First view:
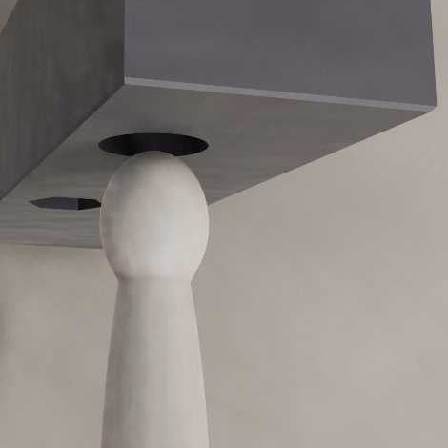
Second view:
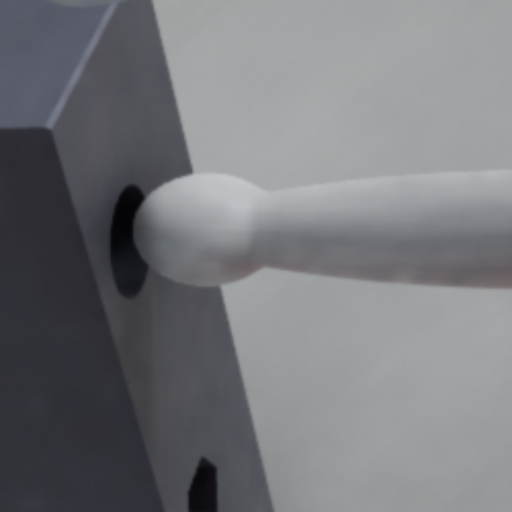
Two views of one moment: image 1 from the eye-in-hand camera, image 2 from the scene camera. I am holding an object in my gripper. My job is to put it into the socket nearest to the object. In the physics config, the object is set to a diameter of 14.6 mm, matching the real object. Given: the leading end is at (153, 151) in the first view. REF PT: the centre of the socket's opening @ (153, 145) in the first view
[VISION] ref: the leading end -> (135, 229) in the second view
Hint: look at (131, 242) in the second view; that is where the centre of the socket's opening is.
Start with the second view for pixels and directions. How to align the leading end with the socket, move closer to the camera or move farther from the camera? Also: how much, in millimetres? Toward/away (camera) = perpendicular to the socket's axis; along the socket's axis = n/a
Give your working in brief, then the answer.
The second view: leading end at (135, 229), socket at (131, 242)
The first view: leading end at (153, 151), socket at (153, 145)
Let g be the gap along the axis, d the offset away from the second view's camera, and s the offset downward in the second view
s ≈ -1.6 mm
In the second view it looks 0.5 mm out along the axis: 0.93 g + 0.36 d = 0.5
In the first view it looks 0.1 mm across the axis (right is positive): 0.53 d - 0.85 s = 0.1
Solving: g = 1.5 mm, d = -2.4 mm
Final answer: 2.4 mm farther
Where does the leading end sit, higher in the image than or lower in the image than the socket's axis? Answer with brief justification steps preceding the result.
Leading end at (135, 229), socket at (131, 242)
Gap along the axis ≈ 1.5 mm
Pushed straight in, it lands at (124, 229)
Its miss has a component of 12.4 px up in the image
Scale that way ≈ 7.51 px/mm
Offset = 12.4 / 7.51 = 1.7 mm
Final answer: higher
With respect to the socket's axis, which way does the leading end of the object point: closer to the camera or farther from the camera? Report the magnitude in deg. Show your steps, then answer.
Leading end at (135, 229)
30 mm back along its center line: (362, 230)
If it were straight, that would be at (362, 232)
The difference has a component of 0.2 px closer to the camera
At about 1.98 px/mm, that's 0.2 / 1.98 = 0.1 mm
Its rear end leans asin(0.1 / 30) = 0° that way
Final answer: 0 degrees
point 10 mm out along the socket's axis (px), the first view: (152, 216)
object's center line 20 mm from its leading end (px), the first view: (154, 299)
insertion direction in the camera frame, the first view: [0.03, -0.97, 0.23]
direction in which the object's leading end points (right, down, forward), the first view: [0.02, -0.97, 0.23]
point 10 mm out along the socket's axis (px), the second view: (202, 243)
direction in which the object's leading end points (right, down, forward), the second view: [-0.88, -0.05, 0.48]
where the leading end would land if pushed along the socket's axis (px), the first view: (153, 141)
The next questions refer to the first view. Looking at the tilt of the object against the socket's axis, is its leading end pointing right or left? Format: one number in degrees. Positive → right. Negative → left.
0
